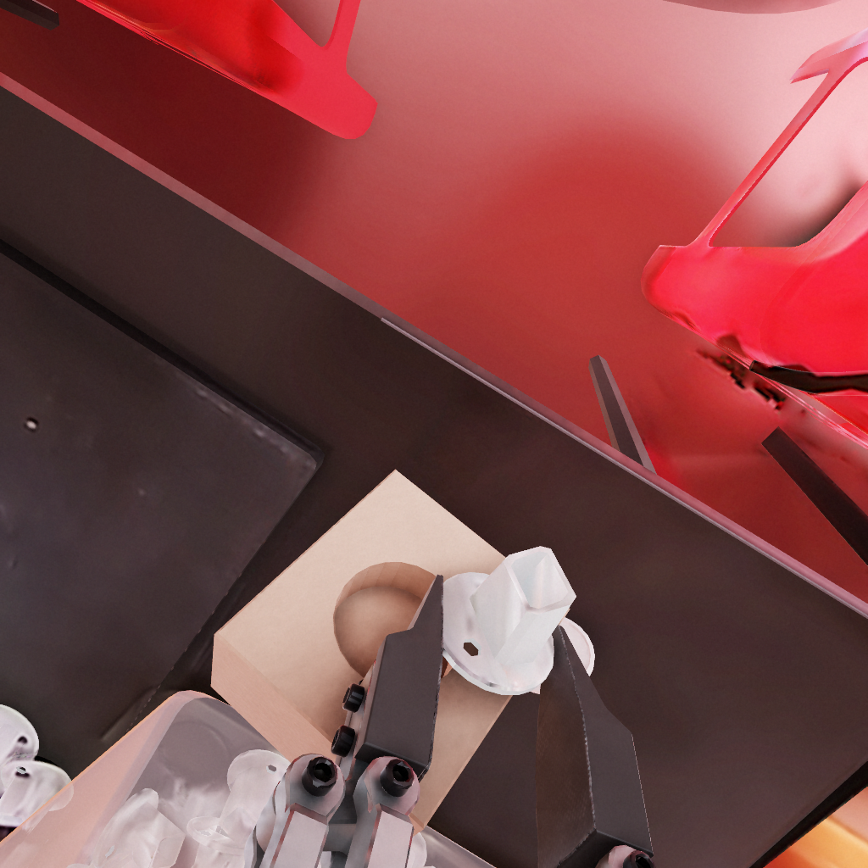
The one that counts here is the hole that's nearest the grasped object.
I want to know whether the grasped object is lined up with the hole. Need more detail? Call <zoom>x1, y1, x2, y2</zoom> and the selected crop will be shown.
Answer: <zoom>250, 400, 680, 830</zoom>
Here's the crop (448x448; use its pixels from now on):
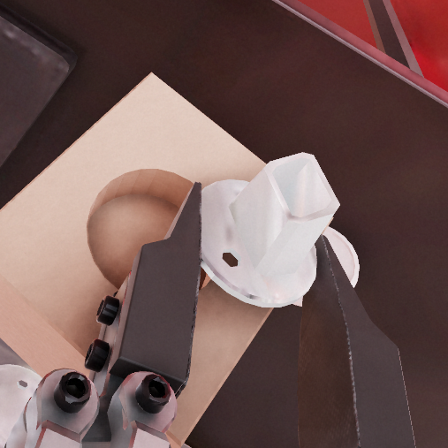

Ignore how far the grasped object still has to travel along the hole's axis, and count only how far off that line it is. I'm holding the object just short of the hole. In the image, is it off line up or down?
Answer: down

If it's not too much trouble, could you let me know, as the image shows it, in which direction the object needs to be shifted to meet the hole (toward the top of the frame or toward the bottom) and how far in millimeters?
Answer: Toward the top of the frame, 3.5 mm

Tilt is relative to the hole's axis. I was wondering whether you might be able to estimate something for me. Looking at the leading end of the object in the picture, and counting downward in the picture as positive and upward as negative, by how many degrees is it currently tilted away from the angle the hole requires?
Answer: +12°

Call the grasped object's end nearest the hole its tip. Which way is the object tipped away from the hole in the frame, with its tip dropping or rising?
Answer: dropping

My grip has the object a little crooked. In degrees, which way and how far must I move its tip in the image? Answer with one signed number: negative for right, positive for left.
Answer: -8°

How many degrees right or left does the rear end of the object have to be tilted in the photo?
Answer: 8° left.

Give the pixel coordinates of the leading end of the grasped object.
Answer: (250, 242)

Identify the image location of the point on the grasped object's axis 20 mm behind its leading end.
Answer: (290, 192)

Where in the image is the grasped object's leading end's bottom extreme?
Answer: (261, 308)

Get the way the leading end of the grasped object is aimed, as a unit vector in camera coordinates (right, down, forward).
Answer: [-0.40, 0.72, 0.57]

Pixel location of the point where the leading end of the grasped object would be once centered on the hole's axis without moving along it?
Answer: (164, 218)

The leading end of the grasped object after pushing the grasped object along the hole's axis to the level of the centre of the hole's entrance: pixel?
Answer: (240, 254)
